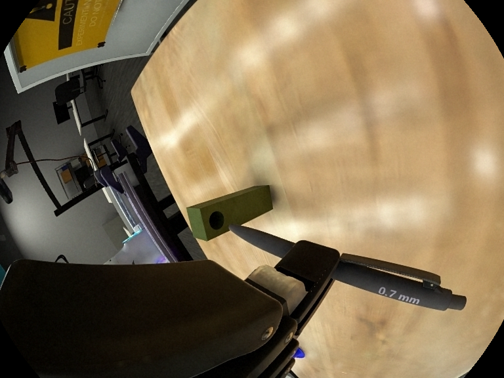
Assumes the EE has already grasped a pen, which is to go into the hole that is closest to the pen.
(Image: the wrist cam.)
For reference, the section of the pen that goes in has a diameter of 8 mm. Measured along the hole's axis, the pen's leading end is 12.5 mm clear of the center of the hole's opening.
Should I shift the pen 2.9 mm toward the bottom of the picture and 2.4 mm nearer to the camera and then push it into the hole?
No. That move goes the wrong way. Swing the pen's tail end 11° toward the top of the picture, pivoting on its leading end. Move the pen 2.9 mm toward the top of the picture and 2.4 mm nearer to the camera. Then slide it straight in.
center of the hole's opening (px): (216, 220)
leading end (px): (230, 226)
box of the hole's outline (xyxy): [209, 211, 224, 229]
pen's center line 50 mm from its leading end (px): (295, 252)
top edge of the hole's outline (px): (218, 211)
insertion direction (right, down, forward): [-0.73, 0.04, 0.68]
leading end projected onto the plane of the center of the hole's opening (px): (219, 224)
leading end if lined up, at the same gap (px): (228, 221)
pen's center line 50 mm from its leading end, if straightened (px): (297, 234)
